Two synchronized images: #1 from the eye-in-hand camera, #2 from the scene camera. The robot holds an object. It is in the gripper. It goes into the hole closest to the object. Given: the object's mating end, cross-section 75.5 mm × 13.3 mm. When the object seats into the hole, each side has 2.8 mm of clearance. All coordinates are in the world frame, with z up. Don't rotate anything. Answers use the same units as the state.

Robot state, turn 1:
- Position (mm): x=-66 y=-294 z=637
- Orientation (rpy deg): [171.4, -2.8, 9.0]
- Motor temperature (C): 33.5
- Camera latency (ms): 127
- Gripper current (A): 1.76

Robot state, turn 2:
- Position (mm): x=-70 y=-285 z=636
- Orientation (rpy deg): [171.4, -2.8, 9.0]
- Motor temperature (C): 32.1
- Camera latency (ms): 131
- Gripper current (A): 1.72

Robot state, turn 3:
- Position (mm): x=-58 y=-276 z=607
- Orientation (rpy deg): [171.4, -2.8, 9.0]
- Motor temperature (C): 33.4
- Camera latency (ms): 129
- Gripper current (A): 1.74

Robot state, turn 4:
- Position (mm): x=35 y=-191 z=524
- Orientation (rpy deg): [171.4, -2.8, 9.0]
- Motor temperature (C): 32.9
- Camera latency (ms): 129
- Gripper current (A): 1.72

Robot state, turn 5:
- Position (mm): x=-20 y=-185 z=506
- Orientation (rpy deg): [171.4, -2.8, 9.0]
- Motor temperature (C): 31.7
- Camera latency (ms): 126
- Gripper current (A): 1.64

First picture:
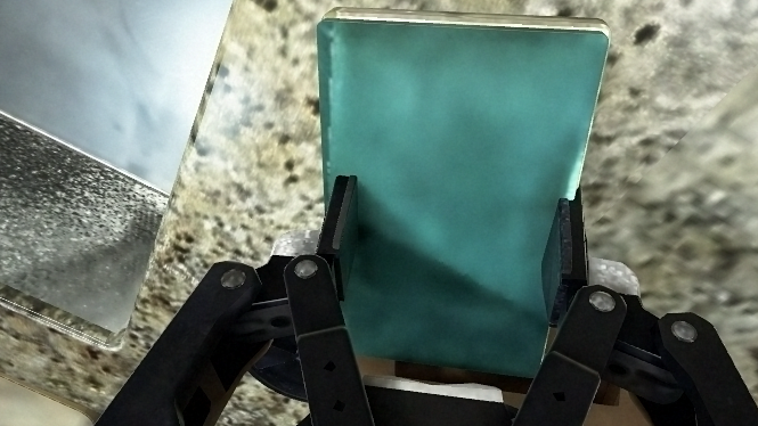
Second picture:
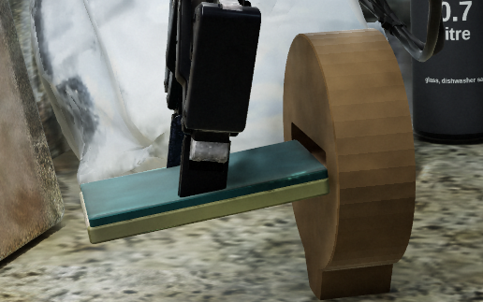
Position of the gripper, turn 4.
x=35 y=-191 z=524
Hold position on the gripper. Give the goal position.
x=-20 y=-185 z=506
